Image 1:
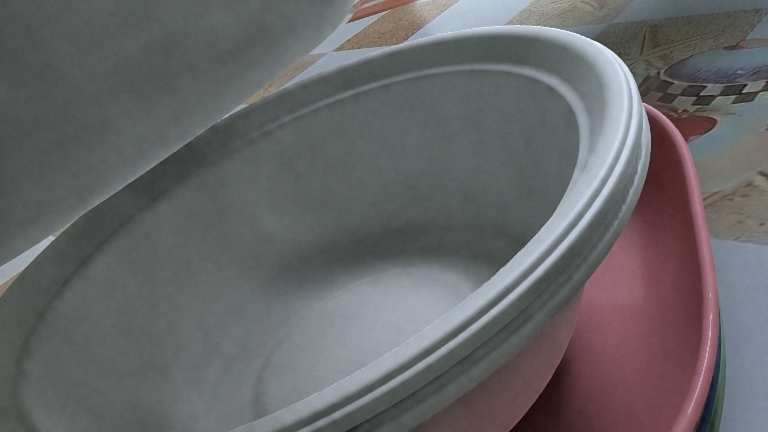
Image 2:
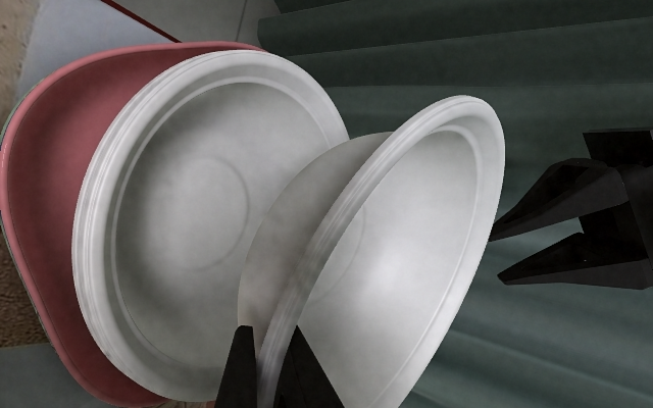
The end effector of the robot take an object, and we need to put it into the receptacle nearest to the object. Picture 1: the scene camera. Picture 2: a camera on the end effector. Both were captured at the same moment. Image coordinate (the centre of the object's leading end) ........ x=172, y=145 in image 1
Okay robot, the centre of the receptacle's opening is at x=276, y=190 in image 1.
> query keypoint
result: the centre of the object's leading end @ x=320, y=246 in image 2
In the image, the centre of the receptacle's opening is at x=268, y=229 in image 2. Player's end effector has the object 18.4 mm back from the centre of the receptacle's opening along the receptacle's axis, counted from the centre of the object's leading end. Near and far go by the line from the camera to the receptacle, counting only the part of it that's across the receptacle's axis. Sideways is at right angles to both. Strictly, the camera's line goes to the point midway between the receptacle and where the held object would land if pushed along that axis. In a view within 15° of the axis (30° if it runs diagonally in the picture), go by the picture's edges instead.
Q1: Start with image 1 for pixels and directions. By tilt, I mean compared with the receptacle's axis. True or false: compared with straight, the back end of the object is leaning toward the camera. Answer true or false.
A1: false
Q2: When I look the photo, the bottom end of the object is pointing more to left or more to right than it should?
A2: right
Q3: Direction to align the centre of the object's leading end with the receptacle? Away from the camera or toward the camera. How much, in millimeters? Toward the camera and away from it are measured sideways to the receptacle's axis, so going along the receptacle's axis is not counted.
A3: 2.5 mm away
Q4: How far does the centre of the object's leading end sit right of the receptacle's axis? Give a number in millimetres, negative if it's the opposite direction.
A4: -12.2
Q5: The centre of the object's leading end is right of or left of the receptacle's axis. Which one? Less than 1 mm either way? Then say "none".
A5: Left
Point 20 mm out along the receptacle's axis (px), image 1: x=225, y=101
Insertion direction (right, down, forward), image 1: [0.40, 0.80, 0.45]
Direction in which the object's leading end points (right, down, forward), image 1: [0.55, 0.79, 0.27]
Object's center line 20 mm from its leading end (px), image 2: x=359, y=269
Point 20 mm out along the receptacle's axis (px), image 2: x=306, y=239
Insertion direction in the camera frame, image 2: [-0.80, -0.14, 0.58]
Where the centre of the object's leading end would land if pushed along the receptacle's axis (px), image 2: x=287, y=238
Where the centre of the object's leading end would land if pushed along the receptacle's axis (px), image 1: x=223, y=226
